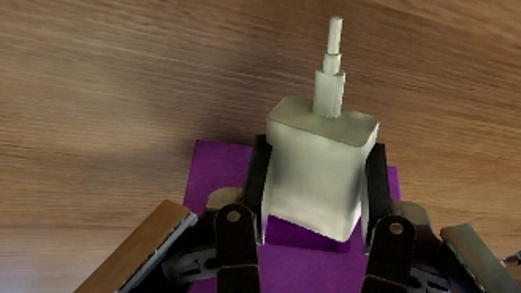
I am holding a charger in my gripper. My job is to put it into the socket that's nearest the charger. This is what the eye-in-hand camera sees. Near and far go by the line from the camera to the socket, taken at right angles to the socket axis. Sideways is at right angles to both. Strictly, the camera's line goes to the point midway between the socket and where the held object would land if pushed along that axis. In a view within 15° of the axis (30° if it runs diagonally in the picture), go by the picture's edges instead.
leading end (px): (311, 226)
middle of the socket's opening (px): (308, 226)
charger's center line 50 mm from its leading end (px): (321, 132)
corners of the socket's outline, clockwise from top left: (267, 199), (349, 210), (351, 254), (263, 243)
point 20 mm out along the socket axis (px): (317, 203)
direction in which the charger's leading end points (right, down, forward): [-0.02, 0.80, 0.61]
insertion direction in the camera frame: [-0.14, 0.61, 0.78]
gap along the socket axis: 7 mm
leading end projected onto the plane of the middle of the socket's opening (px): (308, 233)
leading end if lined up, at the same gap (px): (311, 219)
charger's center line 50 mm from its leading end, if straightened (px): (340, 159)
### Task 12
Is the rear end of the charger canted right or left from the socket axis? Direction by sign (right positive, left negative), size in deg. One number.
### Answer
-12
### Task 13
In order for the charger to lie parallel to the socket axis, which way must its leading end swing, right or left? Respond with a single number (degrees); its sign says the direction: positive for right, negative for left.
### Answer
-12
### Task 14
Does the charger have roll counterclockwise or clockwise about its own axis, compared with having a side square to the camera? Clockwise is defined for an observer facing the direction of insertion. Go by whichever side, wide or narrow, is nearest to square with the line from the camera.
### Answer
clockwise
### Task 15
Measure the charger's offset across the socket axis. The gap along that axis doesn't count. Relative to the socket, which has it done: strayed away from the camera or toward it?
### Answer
toward
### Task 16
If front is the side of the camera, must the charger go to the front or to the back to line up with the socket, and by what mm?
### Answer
To the back, 3 mm.
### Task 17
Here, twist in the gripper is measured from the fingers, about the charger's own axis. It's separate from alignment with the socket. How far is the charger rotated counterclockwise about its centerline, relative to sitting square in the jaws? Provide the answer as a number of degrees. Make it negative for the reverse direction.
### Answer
-21
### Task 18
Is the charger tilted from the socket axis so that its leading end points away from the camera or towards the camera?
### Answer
towards
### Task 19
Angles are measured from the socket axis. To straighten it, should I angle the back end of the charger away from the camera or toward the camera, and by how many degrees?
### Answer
Toward the camera, 11 degrees
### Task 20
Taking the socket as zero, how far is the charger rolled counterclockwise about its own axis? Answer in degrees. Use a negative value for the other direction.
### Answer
-25
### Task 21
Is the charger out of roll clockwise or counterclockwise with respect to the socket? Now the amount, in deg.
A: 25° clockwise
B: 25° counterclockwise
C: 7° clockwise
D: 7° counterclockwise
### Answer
A
